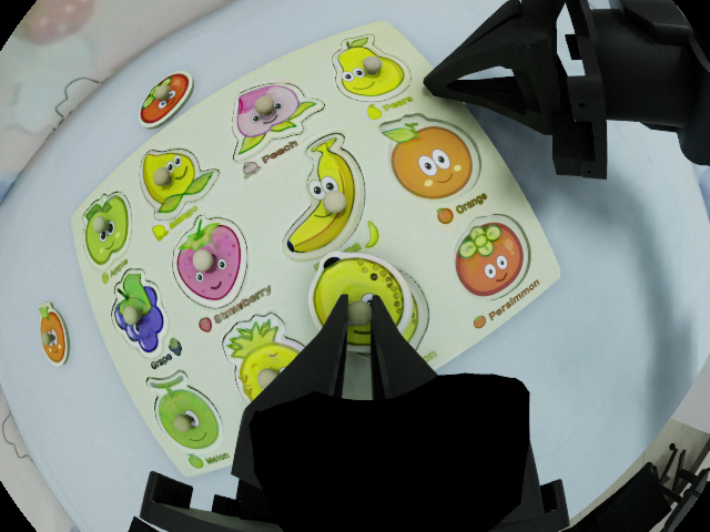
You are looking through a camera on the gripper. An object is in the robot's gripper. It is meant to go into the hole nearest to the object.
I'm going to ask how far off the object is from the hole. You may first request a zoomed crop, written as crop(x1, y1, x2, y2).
crop(250, 190, 520, 460)
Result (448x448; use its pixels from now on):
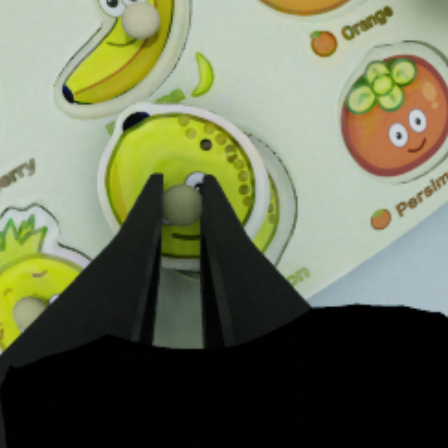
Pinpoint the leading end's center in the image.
[183, 189]
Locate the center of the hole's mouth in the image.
[218, 206]
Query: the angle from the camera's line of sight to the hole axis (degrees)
9
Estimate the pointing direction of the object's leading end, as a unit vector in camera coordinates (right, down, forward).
[0.02, -0.22, 0.98]
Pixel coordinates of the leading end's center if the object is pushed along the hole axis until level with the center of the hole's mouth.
[182, 186]
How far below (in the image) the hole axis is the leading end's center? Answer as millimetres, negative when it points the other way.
-6
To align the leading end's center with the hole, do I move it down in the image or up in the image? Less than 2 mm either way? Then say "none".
down
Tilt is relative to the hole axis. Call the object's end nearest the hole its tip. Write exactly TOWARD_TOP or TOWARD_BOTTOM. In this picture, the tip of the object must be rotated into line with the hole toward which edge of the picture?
TOWARD_BOTTOM
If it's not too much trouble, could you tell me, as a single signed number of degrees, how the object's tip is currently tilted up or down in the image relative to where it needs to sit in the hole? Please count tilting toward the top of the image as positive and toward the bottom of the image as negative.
+16°
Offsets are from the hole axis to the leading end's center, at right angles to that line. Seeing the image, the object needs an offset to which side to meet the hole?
The right
